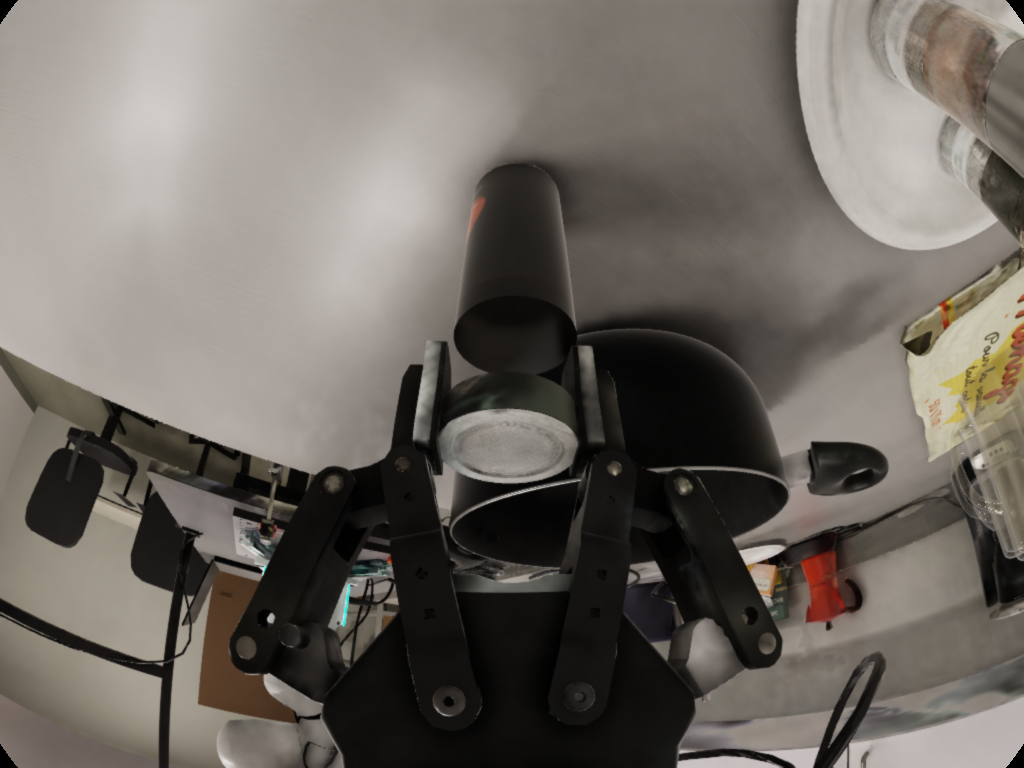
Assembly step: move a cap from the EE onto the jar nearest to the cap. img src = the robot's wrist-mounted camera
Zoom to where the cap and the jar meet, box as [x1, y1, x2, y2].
[370, 250, 610, 490]
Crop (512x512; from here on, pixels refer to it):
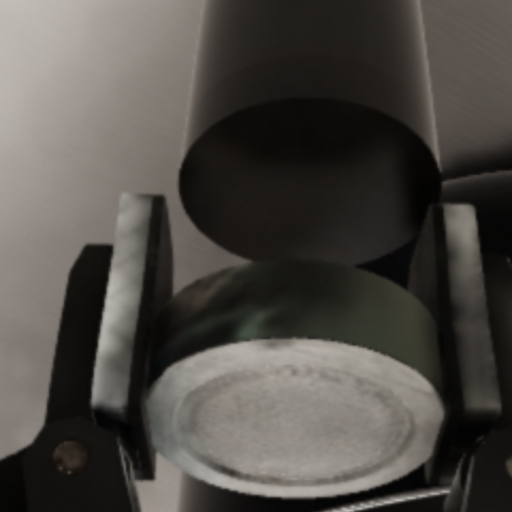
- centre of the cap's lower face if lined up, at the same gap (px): [308, 337]
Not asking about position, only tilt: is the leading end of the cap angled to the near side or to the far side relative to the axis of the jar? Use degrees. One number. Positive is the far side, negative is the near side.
4.1
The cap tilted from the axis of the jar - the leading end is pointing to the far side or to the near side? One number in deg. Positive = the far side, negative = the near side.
4.1
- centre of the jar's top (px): [309, 193]
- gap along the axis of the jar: 25.8 mm
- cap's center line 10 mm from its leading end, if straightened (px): [294, 416]
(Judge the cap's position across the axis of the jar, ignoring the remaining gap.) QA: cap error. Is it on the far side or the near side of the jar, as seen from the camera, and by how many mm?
Far side, 4.1 mm
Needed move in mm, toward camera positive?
4.1 mm
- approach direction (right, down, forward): [0.01, -0.82, 0.57]
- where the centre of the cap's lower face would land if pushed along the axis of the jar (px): [298, 210]
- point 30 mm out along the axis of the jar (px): [308, 364]
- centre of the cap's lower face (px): [295, 352]
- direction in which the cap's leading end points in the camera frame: [0.01, -0.78, 0.63]
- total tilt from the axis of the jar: 4.1 degrees
